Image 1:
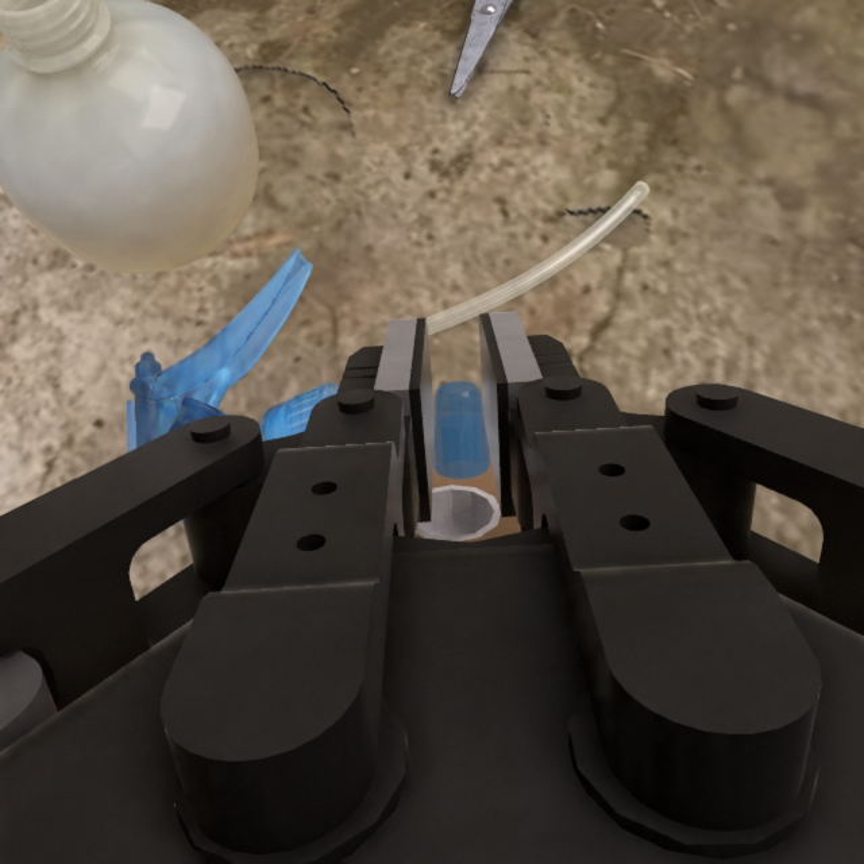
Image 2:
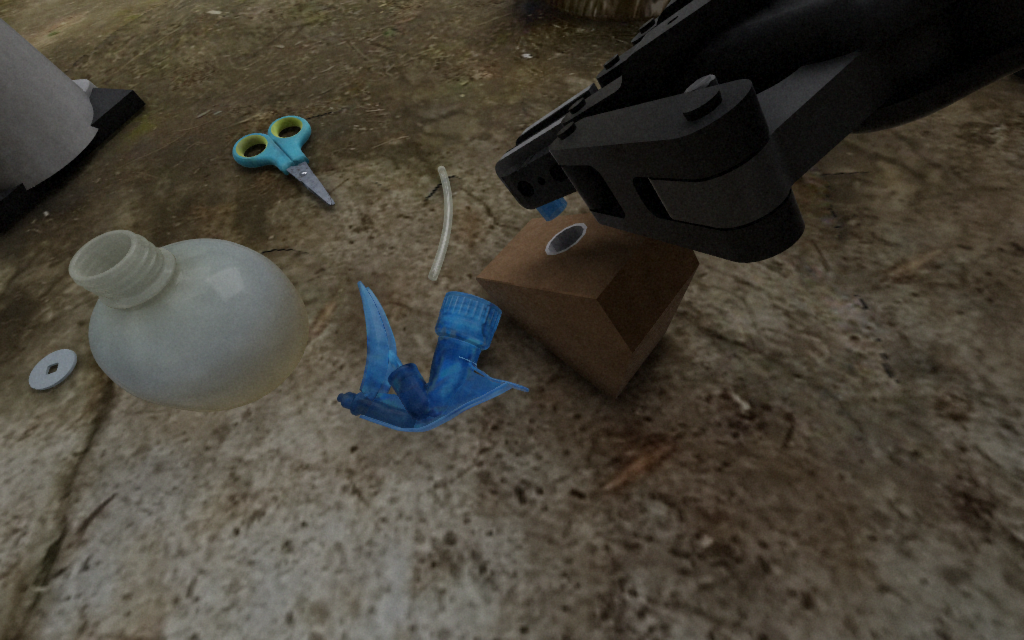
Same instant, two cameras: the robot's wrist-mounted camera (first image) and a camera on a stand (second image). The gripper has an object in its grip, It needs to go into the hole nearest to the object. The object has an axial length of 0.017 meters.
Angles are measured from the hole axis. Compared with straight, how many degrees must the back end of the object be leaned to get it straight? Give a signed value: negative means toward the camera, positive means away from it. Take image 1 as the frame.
-8°
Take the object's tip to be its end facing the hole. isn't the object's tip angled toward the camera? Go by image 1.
yes
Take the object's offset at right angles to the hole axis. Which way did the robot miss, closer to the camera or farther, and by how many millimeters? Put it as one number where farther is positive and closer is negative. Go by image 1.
-1.9 mm
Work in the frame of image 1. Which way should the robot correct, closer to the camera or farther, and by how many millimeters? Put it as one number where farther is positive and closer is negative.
+1.9 mm
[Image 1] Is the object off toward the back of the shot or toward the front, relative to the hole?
Toward the front
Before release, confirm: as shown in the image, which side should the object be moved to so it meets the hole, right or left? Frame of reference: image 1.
Left
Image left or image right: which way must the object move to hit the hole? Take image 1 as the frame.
Image left
